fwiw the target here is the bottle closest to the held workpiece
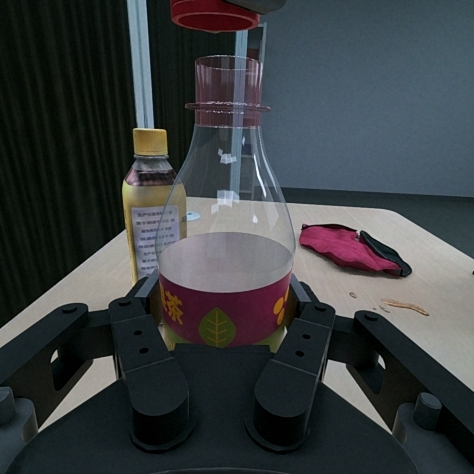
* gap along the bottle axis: 11 mm
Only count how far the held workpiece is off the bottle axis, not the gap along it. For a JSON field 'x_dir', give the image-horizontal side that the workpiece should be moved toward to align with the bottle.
right
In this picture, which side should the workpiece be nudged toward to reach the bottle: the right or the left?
It should be nudged toward the right.
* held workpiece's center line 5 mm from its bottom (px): (215, 4)
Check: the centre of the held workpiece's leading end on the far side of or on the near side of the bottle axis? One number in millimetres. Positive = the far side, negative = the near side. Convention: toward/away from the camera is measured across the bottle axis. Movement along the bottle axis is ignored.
-2
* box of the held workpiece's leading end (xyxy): [171, 12, 259, 31]
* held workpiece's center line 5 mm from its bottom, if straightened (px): (216, 4)
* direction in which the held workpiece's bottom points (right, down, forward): [-0.03, 0.88, 0.48]
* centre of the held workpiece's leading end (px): (215, 23)
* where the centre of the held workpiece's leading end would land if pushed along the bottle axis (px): (215, 60)
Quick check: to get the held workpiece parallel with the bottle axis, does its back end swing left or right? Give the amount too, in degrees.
right, 2°
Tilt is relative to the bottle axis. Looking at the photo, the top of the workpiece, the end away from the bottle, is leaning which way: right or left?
left
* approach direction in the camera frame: [-0.05, 0.92, 0.38]
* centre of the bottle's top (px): (229, 63)
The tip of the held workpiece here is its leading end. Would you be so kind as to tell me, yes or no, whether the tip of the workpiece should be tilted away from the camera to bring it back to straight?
No
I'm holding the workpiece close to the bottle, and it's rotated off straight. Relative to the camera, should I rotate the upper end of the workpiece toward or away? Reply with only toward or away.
away
